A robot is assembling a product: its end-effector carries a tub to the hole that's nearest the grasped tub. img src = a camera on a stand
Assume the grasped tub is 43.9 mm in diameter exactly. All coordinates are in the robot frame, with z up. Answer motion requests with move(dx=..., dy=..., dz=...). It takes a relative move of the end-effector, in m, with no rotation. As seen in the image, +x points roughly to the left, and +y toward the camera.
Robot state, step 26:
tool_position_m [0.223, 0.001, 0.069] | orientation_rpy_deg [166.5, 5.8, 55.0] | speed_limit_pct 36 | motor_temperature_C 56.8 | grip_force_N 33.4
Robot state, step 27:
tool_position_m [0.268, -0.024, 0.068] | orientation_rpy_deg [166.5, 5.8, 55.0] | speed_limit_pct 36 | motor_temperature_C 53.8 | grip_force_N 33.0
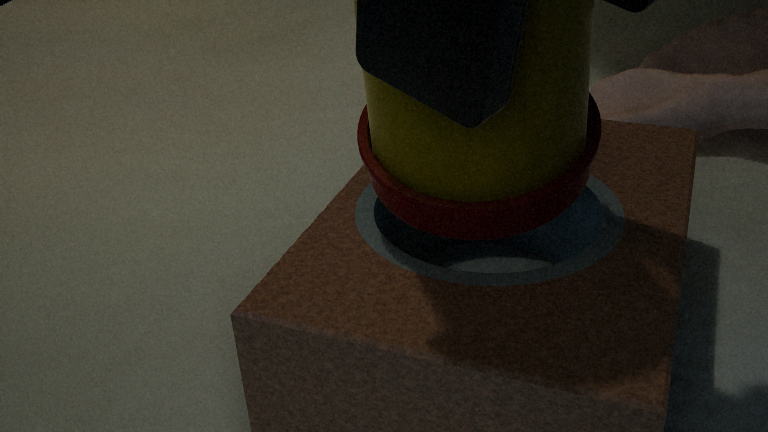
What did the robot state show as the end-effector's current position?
[0.268, -0.024, 0.068]
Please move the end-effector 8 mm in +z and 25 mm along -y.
move(dx=0.000, dy=-0.025, dz=0.008)
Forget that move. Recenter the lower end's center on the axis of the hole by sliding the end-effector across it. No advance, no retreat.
move(dx=-0.002, dy=0.000, dz=0.000)
